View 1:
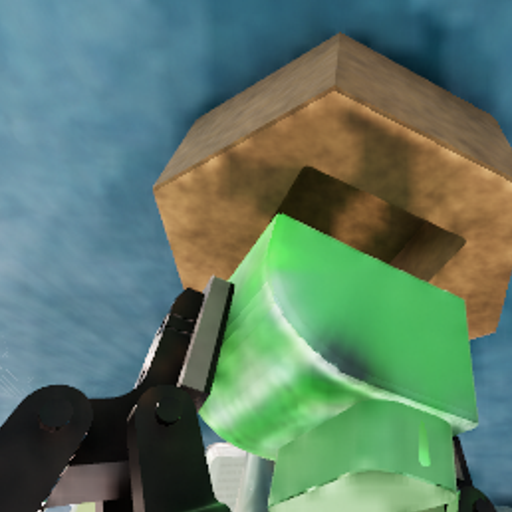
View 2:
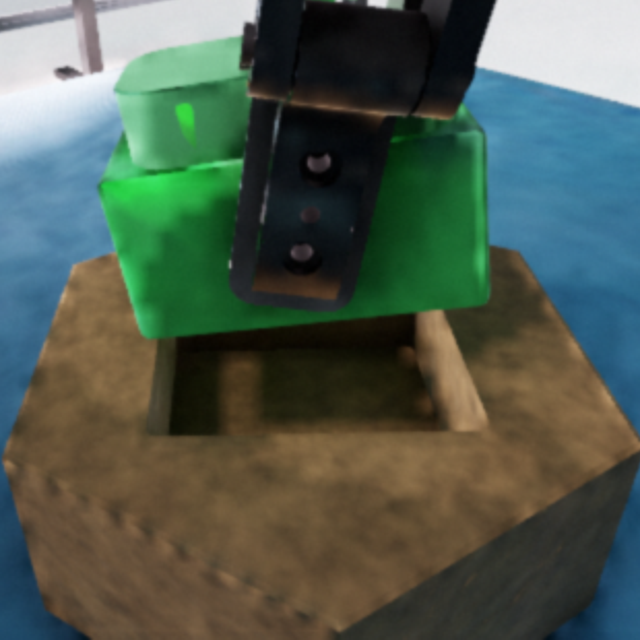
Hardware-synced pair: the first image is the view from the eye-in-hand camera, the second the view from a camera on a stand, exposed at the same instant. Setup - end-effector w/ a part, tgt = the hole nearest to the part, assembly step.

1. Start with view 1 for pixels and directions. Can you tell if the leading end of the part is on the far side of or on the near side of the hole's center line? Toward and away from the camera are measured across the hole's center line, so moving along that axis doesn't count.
near side
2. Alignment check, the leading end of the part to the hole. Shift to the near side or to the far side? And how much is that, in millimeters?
far side, 3.3 mm
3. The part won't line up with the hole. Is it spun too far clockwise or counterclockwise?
It's spun 2.9° too far clockwise.
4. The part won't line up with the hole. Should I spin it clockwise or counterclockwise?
Spin it 2.9° counterclockwise.
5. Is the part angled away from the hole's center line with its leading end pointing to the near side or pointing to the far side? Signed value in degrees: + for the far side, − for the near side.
-7.0
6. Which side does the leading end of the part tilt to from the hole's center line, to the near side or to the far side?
near side
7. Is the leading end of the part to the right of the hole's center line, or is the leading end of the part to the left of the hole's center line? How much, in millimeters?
left, 5.9 mm
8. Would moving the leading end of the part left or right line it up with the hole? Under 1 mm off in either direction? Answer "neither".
right
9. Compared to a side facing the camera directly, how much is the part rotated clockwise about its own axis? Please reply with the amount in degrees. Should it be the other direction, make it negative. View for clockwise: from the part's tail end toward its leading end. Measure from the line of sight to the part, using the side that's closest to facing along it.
24.9
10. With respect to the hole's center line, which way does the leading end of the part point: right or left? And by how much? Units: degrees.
right, 3.0°
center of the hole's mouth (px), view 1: (340, 268)
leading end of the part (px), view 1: (320, 308)
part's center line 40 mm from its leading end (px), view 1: (301, 447)
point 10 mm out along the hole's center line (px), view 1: (339, 289)
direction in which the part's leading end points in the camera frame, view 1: [0.11, -0.64, 0.76]
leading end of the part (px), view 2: (303, 241)
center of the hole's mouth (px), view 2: (303, 335)
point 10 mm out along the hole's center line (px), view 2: (303, 300)
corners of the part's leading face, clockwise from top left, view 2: (176, 197), (431, 163), (492, 306), (138, 342)
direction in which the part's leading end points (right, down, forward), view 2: [0.18, 0.85, 0.50]
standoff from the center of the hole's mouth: 21.6 mm
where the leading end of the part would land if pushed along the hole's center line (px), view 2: (303, 318)
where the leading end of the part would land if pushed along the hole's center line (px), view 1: (324, 260)
